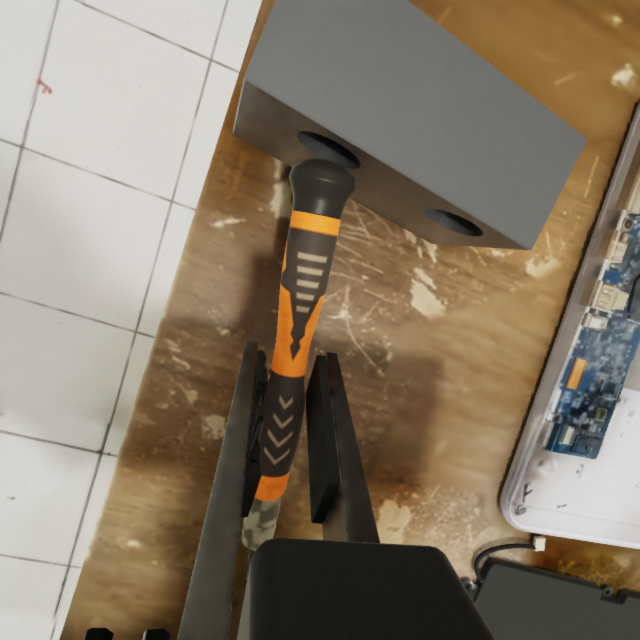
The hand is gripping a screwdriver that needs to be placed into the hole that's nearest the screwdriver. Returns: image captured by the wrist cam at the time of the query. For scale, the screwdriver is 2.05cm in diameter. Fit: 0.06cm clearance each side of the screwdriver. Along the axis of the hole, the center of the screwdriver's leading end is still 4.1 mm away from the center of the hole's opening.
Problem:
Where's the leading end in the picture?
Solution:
(326, 160)
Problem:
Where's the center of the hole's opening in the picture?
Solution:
(328, 150)
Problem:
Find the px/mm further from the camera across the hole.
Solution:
0.9
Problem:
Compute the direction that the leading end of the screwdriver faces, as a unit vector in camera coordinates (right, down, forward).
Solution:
[0.19, -0.96, -0.21]
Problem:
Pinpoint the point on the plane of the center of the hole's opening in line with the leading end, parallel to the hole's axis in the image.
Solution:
(332, 147)
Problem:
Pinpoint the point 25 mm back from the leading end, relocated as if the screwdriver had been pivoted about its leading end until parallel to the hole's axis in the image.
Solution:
(292, 237)
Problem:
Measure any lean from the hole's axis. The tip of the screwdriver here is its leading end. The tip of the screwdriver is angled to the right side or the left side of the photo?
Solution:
It is angled to the left side.
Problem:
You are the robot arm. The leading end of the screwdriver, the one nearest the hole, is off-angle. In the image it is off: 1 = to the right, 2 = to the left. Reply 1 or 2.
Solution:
2
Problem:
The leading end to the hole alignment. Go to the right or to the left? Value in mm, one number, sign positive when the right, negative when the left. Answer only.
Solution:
-0.6
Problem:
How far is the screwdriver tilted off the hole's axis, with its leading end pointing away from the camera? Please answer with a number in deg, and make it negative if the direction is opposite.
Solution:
-5
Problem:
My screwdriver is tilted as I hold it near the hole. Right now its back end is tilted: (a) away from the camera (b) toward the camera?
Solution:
a
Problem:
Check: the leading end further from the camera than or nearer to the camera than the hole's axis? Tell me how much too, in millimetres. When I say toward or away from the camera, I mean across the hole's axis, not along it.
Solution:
5.1 mm nearer
